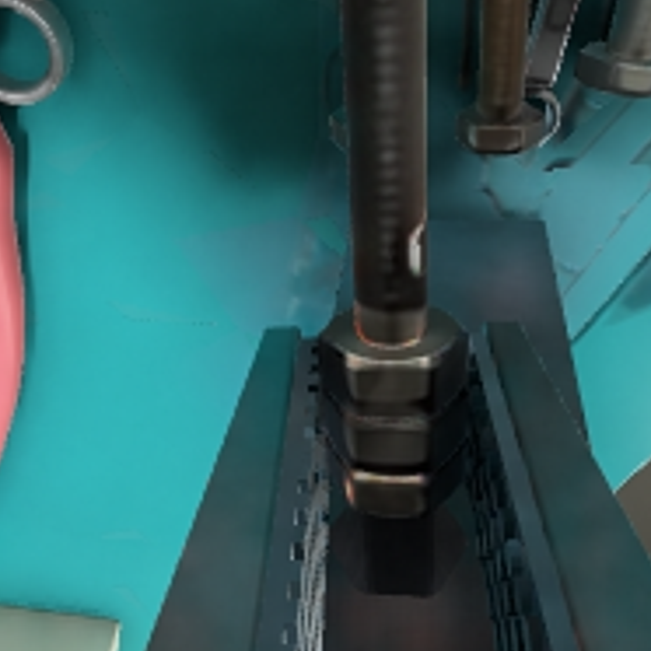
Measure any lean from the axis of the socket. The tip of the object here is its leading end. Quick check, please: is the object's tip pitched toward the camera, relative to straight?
Yes
